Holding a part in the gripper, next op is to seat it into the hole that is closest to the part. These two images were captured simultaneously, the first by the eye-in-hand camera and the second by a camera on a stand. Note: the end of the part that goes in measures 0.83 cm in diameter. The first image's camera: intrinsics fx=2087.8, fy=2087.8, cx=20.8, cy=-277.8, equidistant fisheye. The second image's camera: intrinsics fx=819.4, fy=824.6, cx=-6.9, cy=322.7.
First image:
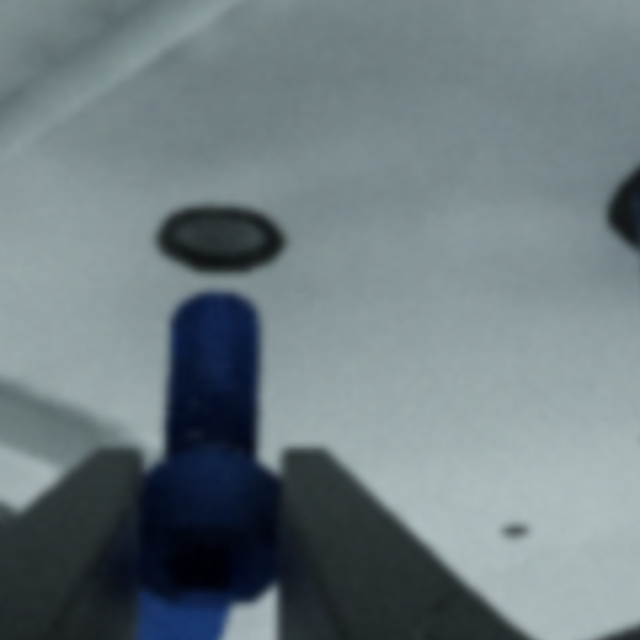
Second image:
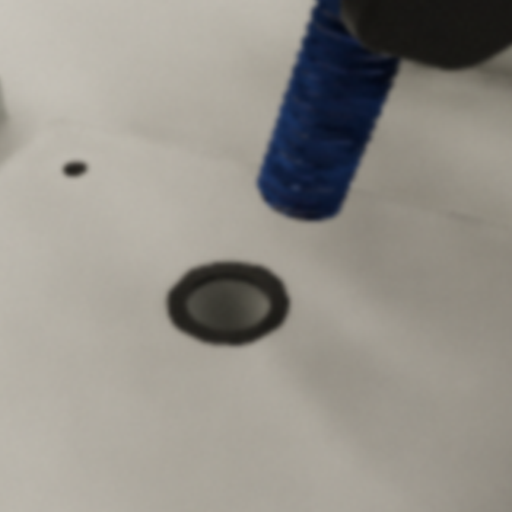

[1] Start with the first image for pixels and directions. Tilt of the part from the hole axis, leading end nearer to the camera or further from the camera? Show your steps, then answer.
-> If it were straight, the part would be seen about 61° from end-on
It's seen about 49° from end-on
Its tail end leans 61 - 49 = 12° nearer to the camera, so its leading end points further from the camera
Answer: Further
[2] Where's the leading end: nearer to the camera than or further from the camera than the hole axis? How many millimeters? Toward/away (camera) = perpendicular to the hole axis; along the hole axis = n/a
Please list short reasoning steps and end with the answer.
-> The first image: leading end at (215, 320), hole at (220, 240)
The second image: leading end at (298, 195), hole at (227, 301)
Let g be the gap along the axis, d the offset away from the first image's camera, and s the offset to the right in the first image
s ≈ -0.1 mm
In the first image it looks 7.5 mm out along the axis: 0.86 g + 0.52 d = 7.5
In the second image it looks 6.3 mm across the axis (right is positive): -0.96 d + 0.27 s = 6.3
Solving: g = 12.7 mm, d = -6.6 mm
Answer: Nearer, 6.6 mm
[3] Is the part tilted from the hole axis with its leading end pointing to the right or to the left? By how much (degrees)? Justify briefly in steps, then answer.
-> Leading end at (215, 320)
20 mm back along its center line: (211, 490)
If it were straight, that would be at (206, 514)
The difference has a component of 3.6 px to the right
At about 11.47 px/mm, that's 3.6 / 11.47 = 0.3 mm
Its tail end leans asin(0.3 / 20) = 1° that way, so its leading end points to the left
Answer: Left, 1 deg
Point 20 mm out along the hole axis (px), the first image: (212, 419)
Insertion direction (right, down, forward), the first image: [0.09, -0.70, 0.71]
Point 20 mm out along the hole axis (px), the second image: (232, 145)
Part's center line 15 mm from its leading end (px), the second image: (351, 50)
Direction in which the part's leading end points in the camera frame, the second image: [-0.04, 0.70, 0.71]
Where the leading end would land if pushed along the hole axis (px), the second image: (288, 290)
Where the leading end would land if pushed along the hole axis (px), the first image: (220, 205)
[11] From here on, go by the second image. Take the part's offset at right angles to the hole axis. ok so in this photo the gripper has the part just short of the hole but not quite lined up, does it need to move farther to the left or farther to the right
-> farther to the left
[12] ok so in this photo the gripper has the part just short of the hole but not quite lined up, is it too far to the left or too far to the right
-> too far to the right
